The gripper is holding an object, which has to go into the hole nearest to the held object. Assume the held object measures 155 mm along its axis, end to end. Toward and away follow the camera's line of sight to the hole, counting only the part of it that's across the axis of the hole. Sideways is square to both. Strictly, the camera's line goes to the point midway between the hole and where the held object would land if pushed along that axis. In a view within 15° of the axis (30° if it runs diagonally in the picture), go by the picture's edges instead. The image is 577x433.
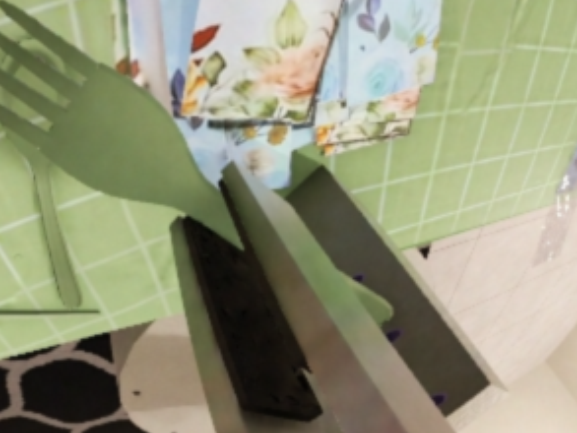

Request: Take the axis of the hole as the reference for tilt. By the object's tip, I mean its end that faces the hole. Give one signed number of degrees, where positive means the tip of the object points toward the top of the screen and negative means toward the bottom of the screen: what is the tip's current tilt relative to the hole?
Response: -2
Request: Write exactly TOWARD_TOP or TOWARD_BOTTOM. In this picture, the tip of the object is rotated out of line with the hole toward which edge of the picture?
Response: TOWARD_BOTTOM
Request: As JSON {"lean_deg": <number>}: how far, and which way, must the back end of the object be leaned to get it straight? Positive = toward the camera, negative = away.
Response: {"lean_deg": 3}
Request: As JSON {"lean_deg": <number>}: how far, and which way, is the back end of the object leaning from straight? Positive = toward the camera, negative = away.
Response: {"lean_deg": -3}
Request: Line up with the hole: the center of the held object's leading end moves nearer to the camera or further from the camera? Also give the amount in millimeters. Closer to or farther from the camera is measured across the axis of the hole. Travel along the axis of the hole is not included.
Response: 4.9 mm further
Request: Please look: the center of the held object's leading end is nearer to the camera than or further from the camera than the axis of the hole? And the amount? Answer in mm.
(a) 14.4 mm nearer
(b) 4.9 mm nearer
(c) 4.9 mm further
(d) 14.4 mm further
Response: b
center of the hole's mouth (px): [385, 341]
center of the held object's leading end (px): [384, 321]
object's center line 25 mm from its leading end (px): [352, 300]
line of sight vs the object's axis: 32 degrees
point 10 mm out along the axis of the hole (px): [375, 336]
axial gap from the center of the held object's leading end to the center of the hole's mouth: 18.5 mm
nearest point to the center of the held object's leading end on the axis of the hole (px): [366, 332]
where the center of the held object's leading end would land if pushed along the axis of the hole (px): [401, 331]
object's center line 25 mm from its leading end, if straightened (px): [353, 304]
